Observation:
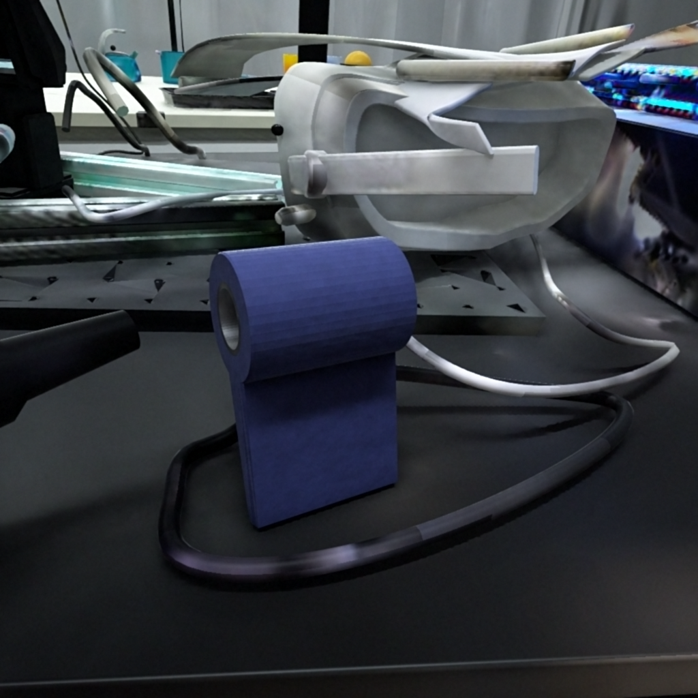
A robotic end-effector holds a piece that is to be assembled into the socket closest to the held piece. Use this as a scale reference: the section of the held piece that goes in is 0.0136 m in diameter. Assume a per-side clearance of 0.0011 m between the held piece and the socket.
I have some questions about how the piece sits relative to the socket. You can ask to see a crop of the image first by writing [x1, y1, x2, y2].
[0, 110, 360, 470]
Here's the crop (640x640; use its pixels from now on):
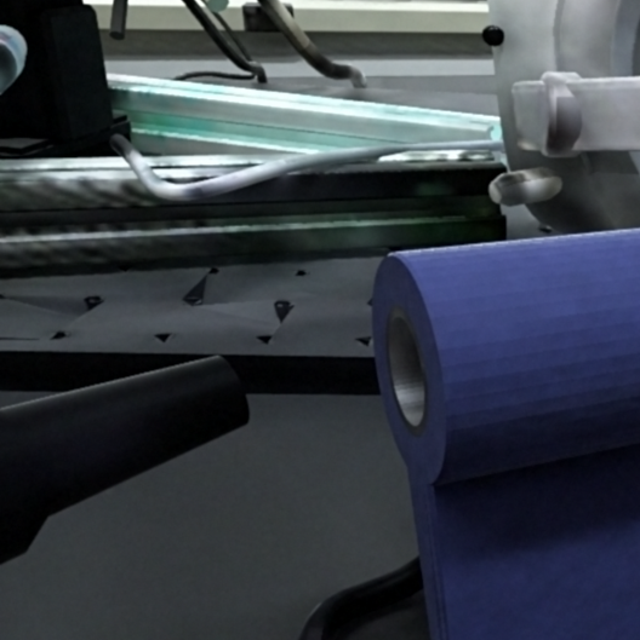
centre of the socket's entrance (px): (405, 371)
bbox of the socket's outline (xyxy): [389, 316, 424, 425]
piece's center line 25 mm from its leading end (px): (34, 462)
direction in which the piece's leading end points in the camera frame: [0.72, -0.37, 0.59]
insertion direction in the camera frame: [0.87, -0.17, 0.45]
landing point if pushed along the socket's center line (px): (399, 365)
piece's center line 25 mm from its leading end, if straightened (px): (19, 422)
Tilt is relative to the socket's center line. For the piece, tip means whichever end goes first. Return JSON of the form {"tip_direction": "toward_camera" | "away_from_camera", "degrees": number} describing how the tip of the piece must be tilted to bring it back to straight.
{"tip_direction": "toward_camera", "degrees": 11}
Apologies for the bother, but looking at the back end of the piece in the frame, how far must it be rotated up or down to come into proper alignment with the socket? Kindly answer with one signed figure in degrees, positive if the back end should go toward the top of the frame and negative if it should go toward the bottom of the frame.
+12°
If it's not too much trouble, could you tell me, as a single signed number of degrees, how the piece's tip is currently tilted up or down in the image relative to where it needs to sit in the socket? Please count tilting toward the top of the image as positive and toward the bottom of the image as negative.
+12°
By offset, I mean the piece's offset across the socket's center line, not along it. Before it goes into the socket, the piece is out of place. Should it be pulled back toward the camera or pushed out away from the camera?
Pulled back
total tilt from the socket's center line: 16 deg
